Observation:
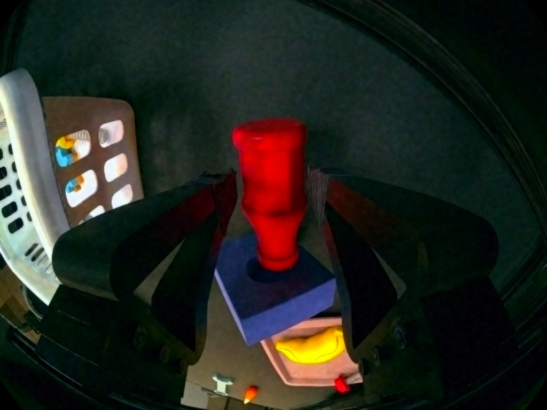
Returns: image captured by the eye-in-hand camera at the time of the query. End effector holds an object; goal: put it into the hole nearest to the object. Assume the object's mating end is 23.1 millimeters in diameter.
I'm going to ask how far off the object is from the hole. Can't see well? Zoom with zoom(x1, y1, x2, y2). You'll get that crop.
zoom(160, 80, 410, 330)
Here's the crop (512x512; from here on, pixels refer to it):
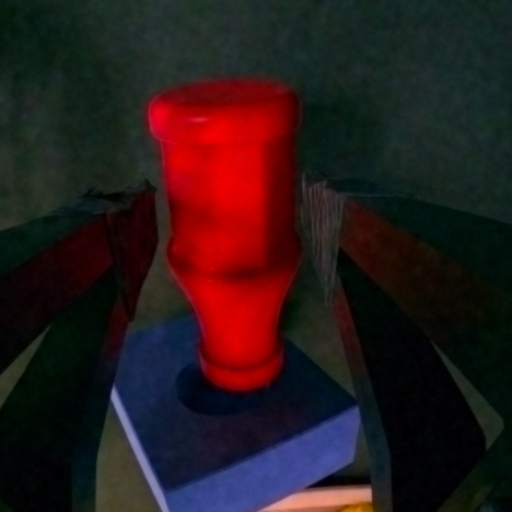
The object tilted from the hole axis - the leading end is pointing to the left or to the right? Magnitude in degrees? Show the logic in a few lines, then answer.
Leading end at (241, 363)
50 mm back along its center line: (231, 202)
If it were straight, that would be at (230, 194)
The difference has a component of 0.1 px to the right
At about 4.35 px/mm, that's 0.1 / 4.35 = 0.0 mm
Its back end leans asin(0.0 / 50) = 0° that way
So: 0 degrees
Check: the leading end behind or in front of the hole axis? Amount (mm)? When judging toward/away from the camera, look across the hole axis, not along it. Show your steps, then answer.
Leading end at (241, 363), hole at (221, 382)
Gap along the axis ≈ 6.9 mm
Pushed straight in, it lands at (243, 381)
Its miss has a component of 0.9 px toward the viewer
Scale that way ≈ 2.22 px/mm
Offset = 0.9 / 2.22 = 0.4 mm
So: In front, 0.4 mm
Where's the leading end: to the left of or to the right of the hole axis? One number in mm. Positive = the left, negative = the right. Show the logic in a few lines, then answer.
Leading end at (241, 363), hole at (221, 382)
Gap along the axis ≈ 6.9 mm
Pushed straight in, it lands at (243, 381)
Its miss has a component of 21.7 px to the right
Scale that way ≈ 3.4 px/mm
Offset = 21.7 / 3.4 = 6.4 mm
So: -6.4
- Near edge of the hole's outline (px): (223, 415)
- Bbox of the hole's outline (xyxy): [174, 353, 269, 415]
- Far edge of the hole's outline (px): (219, 353)
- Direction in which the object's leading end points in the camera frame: [0.06, 0.86, 0.51]
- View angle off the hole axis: 49 degrees
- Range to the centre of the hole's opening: 13.7 cm
